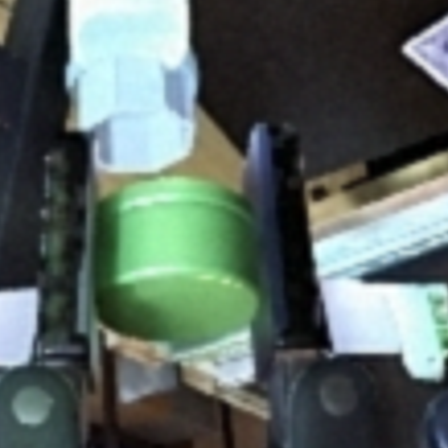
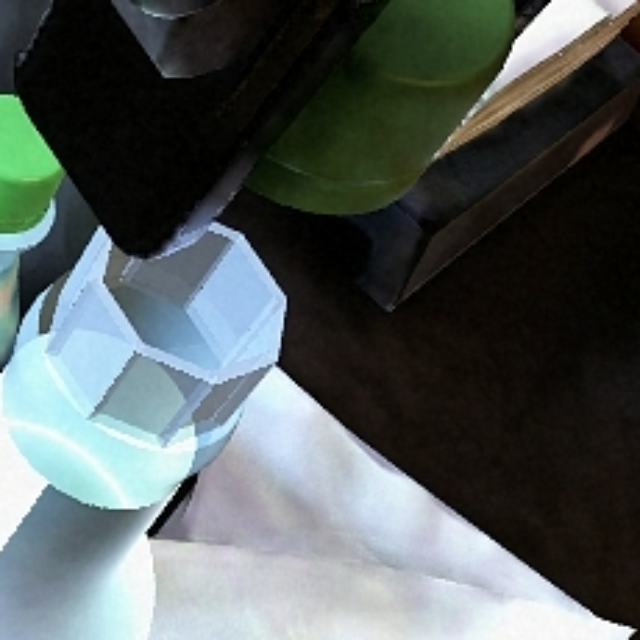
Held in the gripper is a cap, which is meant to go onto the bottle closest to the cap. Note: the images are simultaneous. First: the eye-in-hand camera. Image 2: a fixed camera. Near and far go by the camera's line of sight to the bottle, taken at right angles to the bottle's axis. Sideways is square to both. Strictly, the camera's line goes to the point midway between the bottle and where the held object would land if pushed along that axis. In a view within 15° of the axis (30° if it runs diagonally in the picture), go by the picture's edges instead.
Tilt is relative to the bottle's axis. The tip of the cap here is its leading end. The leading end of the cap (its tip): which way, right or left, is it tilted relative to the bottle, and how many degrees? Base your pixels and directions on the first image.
Right, 3°
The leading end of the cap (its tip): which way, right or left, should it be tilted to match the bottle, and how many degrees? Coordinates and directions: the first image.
Left, 3°
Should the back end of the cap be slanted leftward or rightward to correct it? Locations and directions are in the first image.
It should be slanted rightward.
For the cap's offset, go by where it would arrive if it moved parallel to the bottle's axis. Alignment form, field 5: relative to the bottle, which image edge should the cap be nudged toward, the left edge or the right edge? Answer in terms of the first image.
Left edge
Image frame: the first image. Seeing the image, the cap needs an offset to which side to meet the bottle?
The left
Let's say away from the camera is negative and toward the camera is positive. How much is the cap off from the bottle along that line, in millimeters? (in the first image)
+4.8 mm
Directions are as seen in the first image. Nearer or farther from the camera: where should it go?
farther
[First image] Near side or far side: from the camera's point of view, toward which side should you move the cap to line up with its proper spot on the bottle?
Far side
